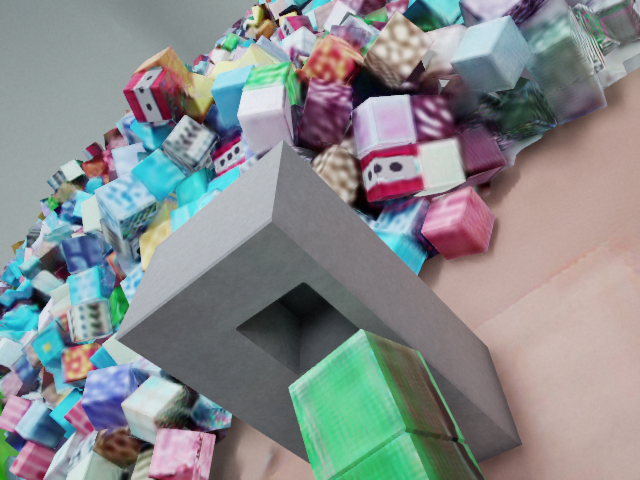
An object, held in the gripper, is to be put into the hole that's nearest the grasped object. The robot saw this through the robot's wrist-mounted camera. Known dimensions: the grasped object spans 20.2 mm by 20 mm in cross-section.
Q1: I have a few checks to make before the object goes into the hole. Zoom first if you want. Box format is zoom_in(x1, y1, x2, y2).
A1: zoom_in(160, 120, 520, 480)
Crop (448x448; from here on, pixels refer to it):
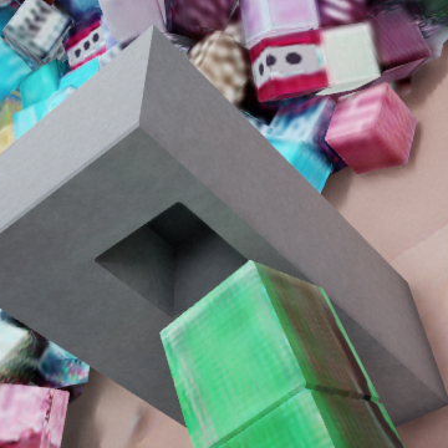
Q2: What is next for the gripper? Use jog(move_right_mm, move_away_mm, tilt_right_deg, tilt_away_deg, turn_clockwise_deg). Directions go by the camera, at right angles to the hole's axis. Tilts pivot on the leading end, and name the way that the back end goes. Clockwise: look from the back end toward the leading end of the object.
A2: jog(-11.7, 6.5, -17, -11, 4)
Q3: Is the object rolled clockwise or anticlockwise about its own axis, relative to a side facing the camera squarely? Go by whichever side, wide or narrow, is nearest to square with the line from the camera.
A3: anticlockwise
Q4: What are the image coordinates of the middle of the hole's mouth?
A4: (174, 263)
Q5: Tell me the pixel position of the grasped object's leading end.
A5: (242, 308)
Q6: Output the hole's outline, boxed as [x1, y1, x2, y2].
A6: [92, 200, 256, 317]
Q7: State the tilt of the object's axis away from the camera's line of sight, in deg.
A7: 62.7
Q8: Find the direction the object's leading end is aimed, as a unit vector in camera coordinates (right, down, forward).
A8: [-0.29, -0.68, 0.67]
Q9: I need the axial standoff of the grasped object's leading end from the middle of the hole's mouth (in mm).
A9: 17
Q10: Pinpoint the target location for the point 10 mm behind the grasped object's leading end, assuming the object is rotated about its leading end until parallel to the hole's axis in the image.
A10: (246, 361)
